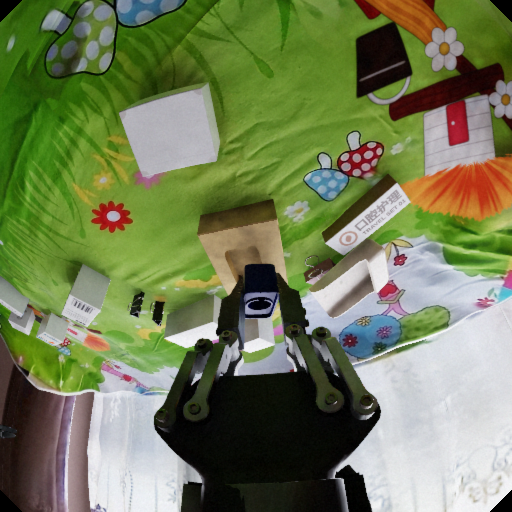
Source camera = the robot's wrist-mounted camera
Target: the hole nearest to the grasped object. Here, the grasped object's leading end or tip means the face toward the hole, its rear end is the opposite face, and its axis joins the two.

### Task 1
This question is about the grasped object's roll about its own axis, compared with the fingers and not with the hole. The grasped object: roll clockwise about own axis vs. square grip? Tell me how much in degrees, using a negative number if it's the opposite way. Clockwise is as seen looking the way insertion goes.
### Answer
11
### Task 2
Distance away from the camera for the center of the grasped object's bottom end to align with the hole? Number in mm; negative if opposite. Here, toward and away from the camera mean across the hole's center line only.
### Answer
0.3
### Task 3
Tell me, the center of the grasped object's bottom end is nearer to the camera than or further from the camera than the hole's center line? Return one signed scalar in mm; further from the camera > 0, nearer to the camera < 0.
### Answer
-0.3
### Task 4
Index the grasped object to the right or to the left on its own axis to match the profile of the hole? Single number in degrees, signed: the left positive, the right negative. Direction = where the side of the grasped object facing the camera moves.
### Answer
15
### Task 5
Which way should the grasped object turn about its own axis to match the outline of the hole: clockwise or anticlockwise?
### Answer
anticlockwise
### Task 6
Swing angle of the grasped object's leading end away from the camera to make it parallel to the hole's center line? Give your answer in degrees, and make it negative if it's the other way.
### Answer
6
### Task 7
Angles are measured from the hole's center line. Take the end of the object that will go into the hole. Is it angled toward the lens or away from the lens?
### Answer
Toward the lens
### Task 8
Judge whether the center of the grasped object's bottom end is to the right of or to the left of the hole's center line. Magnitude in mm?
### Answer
8.0 mm right
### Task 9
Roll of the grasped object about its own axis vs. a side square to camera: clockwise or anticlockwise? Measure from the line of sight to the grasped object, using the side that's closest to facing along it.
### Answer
clockwise
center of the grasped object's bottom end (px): [257, 278]
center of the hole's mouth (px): [246, 268]
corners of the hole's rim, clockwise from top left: [222, 251], [257, 244], [267, 282], [238, 287]
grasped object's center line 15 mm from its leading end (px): [258, 295]
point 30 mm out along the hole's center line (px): [248, 299]
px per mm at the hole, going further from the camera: 0.8
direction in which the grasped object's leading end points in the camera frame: [-0.06, -0.80, 0.59]
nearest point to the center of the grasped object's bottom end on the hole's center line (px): [247, 279]
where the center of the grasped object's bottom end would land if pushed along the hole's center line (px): [256, 267]
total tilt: 6°
